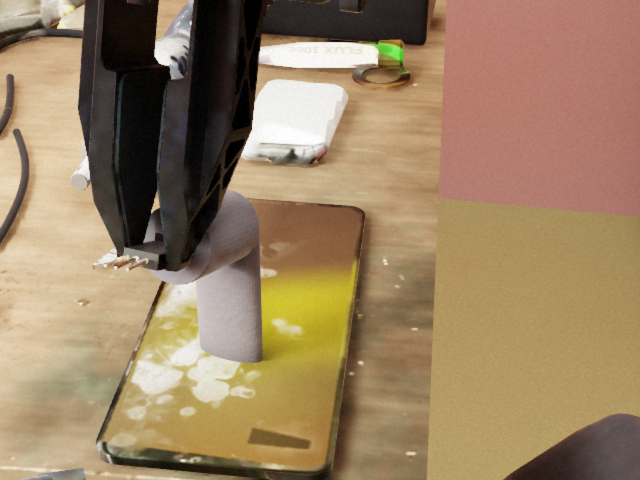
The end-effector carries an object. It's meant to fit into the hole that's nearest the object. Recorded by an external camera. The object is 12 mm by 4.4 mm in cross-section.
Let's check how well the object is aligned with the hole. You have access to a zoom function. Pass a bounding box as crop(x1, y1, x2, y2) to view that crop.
crop(90, 190, 210, 310)
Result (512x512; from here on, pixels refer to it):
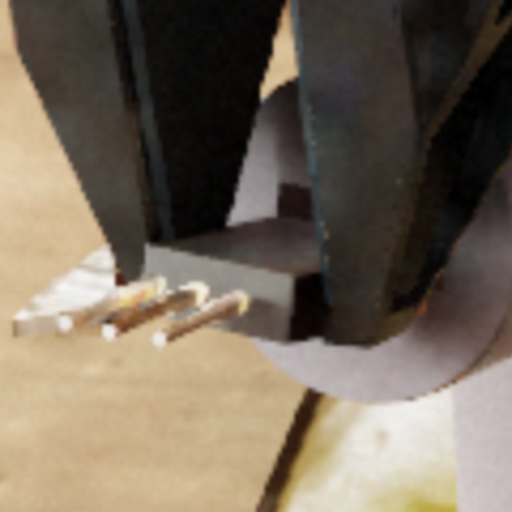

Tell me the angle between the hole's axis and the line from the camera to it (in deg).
28

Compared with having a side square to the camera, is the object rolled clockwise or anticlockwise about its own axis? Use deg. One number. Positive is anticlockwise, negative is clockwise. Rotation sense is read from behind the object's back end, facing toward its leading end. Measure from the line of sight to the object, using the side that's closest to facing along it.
-24

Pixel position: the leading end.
(352, 263)

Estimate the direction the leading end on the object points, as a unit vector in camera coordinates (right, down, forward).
[0.34, -0.11, 0.93]

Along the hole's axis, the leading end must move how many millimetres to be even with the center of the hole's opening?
1 mm

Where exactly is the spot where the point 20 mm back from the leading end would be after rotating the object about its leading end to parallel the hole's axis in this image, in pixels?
(208, 322)

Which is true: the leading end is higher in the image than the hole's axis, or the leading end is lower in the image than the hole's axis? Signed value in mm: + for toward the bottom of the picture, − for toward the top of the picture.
+1

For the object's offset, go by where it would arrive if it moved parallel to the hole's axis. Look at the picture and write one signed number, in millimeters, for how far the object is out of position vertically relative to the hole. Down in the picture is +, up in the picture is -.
+1 mm

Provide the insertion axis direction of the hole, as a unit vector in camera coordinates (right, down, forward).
[0.32, -0.17, 0.93]

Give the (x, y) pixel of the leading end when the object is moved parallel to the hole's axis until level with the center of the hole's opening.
(360, 260)

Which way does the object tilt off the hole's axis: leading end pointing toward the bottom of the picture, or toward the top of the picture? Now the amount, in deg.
4 deg down

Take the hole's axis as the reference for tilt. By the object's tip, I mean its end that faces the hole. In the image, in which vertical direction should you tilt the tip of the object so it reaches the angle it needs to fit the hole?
Up

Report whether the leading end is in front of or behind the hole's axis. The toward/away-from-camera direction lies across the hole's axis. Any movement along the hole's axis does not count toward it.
behind

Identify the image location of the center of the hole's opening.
(360, 236)

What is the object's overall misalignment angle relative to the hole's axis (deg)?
4
